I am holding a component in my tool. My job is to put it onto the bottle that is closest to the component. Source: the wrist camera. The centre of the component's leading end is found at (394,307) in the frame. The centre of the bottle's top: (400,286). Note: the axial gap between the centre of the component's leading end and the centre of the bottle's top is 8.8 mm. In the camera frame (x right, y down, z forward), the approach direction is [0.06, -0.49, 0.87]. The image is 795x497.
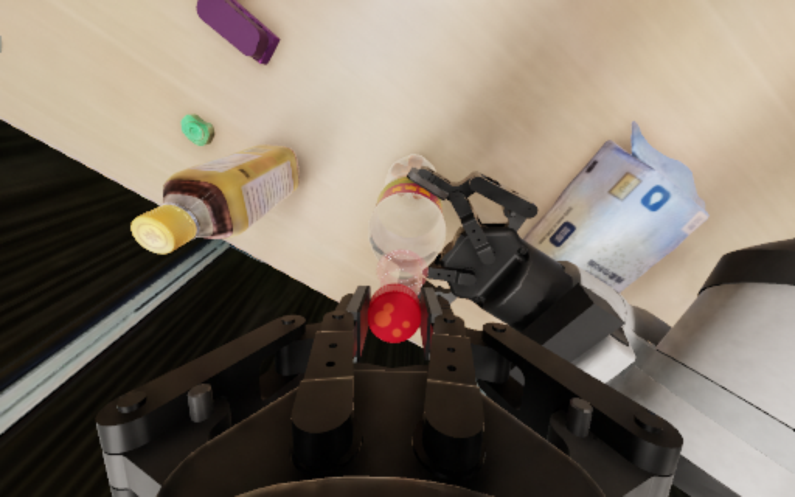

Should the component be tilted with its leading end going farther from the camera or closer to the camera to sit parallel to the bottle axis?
closer
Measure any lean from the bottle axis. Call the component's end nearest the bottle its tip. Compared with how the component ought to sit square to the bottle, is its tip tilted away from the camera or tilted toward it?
Away from the camera
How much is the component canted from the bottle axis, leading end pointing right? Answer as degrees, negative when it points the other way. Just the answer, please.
-2
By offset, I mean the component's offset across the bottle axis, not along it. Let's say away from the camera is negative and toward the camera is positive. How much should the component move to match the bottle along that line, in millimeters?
+9.0 mm
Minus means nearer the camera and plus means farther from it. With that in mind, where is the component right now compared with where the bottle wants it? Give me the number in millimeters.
+9.0 mm
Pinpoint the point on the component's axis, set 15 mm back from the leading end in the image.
(394,317)
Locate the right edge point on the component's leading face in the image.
(419,309)
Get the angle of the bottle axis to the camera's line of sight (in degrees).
37°
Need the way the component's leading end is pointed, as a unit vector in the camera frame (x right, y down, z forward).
[-0.01, -0.14, 0.99]
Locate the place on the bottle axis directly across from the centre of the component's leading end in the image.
(399,295)
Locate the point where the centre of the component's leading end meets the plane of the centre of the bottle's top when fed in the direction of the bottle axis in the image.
(395,297)
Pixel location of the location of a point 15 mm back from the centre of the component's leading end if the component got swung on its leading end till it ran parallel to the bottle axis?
(392,326)
